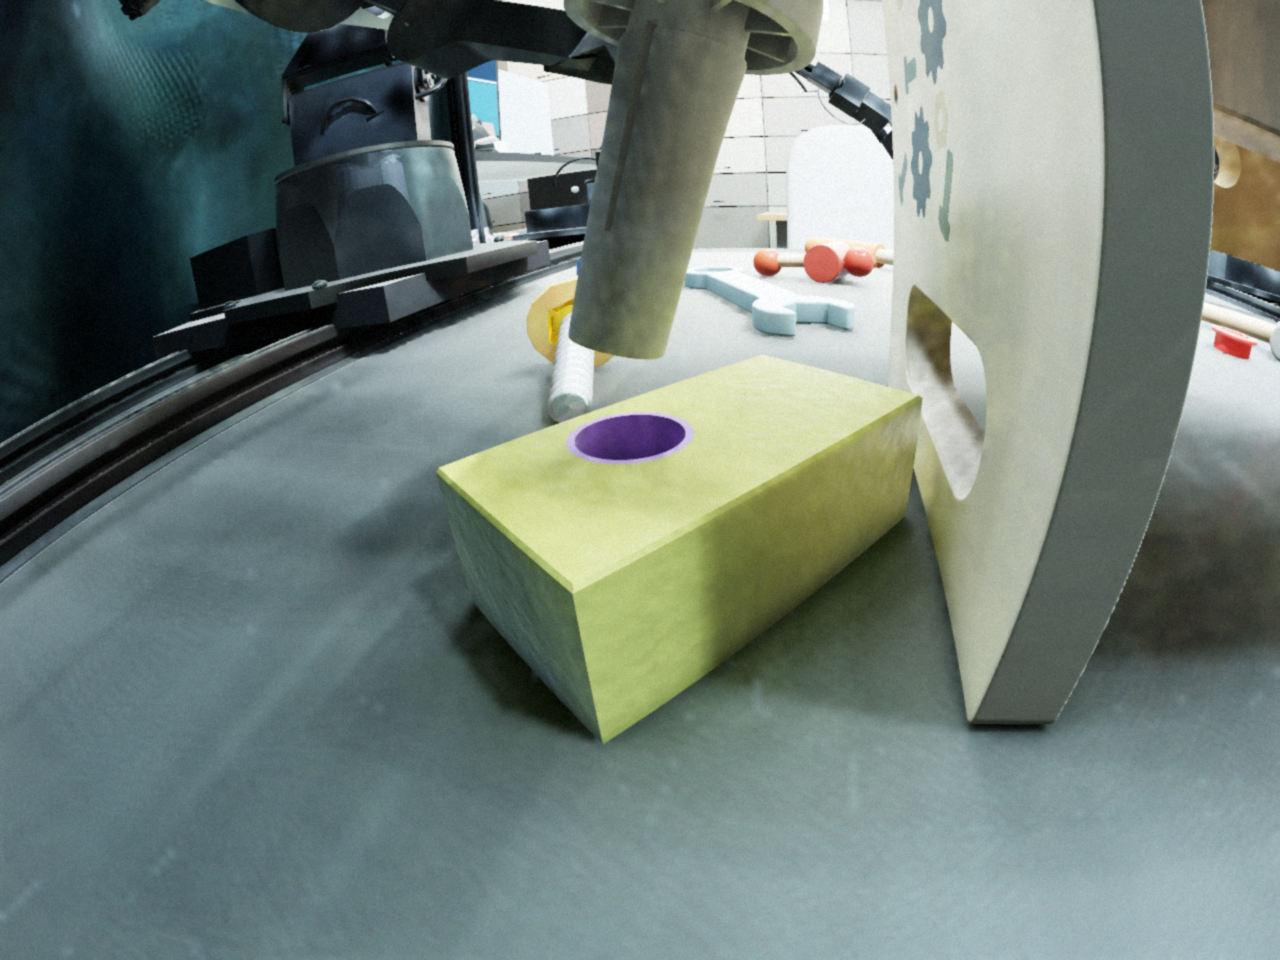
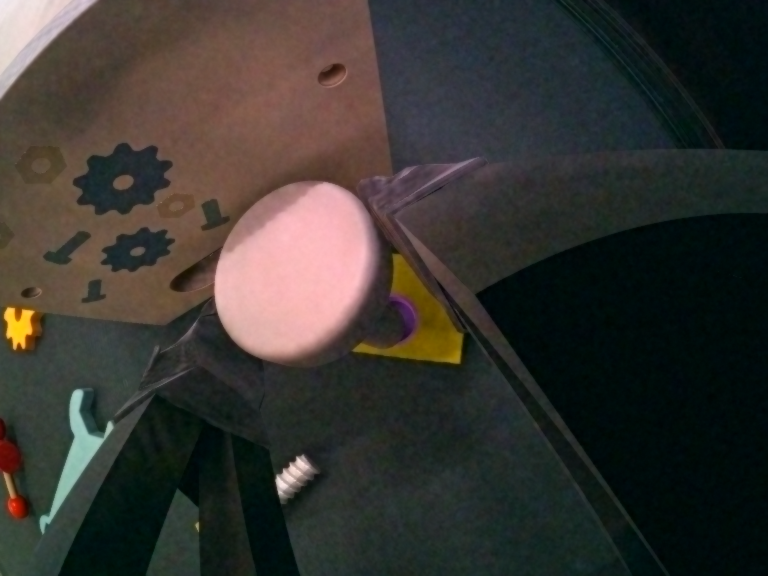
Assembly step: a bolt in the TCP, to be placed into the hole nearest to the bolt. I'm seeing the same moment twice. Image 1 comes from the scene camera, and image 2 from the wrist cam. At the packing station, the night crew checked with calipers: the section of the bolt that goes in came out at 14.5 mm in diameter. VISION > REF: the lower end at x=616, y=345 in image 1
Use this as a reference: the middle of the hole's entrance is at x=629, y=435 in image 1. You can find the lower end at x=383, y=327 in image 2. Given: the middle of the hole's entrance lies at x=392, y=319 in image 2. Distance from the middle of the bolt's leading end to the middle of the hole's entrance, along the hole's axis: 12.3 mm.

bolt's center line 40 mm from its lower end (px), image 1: x=678, y=69
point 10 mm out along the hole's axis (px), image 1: x=623, y=367
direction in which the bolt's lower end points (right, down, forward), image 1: [-0.21, 0.89, 0.41]
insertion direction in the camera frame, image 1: [0.08, 0.88, 0.47]
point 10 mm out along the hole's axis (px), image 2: x=390, y=317
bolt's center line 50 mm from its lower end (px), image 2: x=298, y=271
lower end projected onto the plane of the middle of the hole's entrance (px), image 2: x=386, y=328
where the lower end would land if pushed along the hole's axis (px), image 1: x=623, y=426

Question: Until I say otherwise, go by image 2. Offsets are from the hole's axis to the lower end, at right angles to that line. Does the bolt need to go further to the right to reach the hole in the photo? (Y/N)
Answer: Y

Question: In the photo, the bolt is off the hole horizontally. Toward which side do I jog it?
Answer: The right side

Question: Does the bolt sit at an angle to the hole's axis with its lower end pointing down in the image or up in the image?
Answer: down

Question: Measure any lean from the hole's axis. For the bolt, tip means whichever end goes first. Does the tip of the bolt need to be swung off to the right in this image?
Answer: No.

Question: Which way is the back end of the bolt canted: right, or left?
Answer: It's canted left.

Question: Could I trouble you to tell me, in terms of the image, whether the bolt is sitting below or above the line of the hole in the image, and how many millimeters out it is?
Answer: Below, 3.0 mm

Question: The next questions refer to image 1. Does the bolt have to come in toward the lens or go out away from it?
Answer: in

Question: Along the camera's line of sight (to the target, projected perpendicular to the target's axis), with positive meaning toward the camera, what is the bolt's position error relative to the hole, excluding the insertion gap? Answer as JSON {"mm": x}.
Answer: {"mm": -3.5}

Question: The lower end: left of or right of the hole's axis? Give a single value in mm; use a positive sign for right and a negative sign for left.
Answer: -0.7

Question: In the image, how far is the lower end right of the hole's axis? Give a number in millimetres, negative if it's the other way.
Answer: -0.7
